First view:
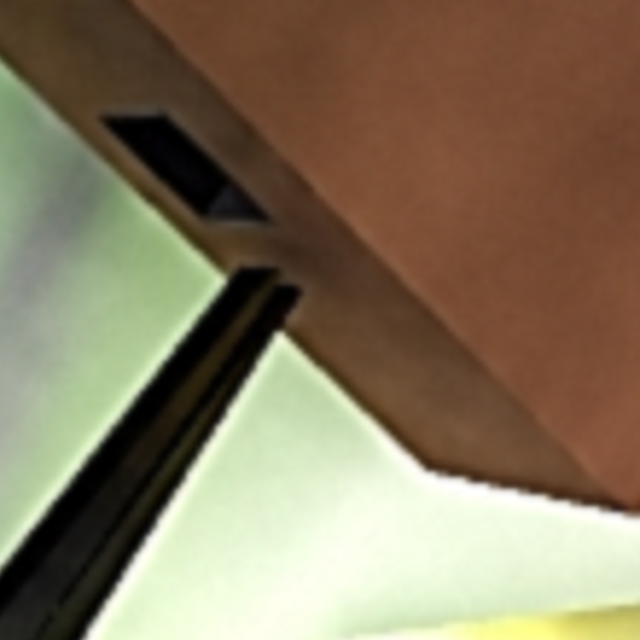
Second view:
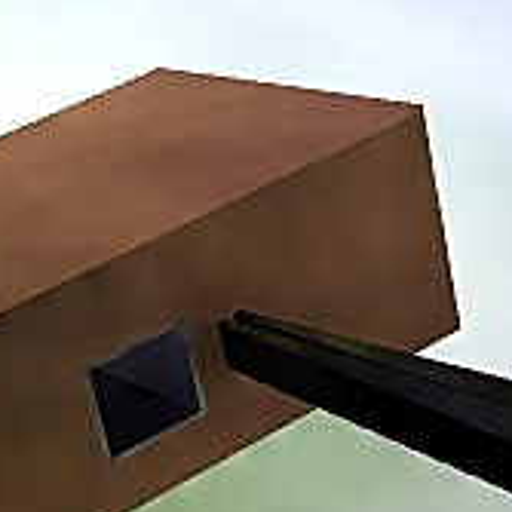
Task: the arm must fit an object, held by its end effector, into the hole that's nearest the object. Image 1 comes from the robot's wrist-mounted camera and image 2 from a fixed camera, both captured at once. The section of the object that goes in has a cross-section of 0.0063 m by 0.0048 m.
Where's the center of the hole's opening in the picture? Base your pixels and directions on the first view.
(185, 169)
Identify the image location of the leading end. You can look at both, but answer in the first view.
(271, 277)
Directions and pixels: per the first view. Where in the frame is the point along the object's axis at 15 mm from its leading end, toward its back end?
(144, 457)
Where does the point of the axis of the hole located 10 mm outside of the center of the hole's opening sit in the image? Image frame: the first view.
(98, 292)
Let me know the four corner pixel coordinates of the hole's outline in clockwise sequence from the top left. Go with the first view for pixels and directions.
(102, 120), (165, 114), (270, 220), (202, 218)
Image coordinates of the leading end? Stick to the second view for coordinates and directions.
(233, 338)
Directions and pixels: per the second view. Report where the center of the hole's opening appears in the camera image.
(146, 391)
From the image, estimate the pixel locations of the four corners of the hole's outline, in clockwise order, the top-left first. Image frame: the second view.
(88, 371), (180, 324), (201, 411), (111, 459)
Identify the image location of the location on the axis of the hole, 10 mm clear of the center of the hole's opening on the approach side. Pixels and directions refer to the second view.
(213, 419)
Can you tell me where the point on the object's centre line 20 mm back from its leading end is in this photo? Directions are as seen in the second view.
(385, 390)
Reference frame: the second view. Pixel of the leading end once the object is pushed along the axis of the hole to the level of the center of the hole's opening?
(222, 335)
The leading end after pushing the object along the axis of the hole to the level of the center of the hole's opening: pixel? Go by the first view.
(285, 258)
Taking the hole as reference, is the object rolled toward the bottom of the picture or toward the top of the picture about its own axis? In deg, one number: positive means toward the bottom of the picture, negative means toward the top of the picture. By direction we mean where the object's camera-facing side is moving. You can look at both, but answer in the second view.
0
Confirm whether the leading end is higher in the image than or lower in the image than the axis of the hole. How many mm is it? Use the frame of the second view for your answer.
7.4 mm higher
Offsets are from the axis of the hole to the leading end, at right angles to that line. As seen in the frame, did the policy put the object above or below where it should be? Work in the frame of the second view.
Above
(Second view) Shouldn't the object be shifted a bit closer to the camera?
Yes
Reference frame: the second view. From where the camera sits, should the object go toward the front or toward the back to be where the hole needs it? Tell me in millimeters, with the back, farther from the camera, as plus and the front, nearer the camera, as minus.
-6.1 mm
